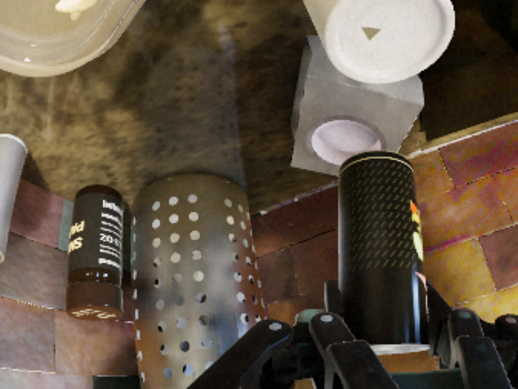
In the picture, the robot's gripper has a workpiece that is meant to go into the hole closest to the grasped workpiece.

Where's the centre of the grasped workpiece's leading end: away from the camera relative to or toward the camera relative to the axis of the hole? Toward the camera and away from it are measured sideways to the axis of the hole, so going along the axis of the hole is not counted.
Toward
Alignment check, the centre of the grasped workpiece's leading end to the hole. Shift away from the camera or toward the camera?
Away
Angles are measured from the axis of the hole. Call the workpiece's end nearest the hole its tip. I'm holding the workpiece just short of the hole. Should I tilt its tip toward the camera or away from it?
Away from the camera.
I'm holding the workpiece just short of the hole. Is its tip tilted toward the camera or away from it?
Toward the camera.
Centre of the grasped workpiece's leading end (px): x=375, y=171
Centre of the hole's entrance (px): x=345, y=144
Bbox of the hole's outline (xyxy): [311, 120, 380, 166]
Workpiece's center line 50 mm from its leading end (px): x=382, y=261
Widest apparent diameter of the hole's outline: 69 px
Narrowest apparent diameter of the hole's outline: 46 px
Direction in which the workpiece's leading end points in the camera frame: [0.00, -0.93, 0.37]
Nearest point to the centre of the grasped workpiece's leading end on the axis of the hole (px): x=342, y=176
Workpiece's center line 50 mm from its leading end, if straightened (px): x=370, y=258
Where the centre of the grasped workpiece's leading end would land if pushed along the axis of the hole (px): x=377, y=139
